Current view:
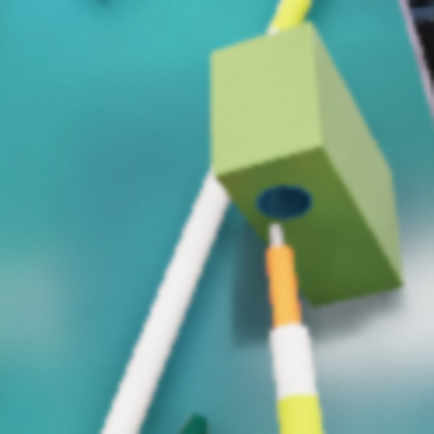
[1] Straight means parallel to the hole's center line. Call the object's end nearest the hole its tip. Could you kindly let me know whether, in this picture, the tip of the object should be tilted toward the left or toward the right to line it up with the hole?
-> The tip should be tilted toward the right.

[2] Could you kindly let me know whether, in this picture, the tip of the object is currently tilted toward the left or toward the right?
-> The tip is tilted toward the left.

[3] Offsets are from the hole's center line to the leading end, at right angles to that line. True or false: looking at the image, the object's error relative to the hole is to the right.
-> False

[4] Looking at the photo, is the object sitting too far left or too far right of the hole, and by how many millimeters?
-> Too far left, 2.1 mm

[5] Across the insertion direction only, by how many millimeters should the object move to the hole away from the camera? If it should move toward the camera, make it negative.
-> -5.1 mm

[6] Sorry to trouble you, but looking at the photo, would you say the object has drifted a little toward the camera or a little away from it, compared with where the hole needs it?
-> away

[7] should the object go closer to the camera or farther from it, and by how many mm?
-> closer to the camera, 5.1 mm
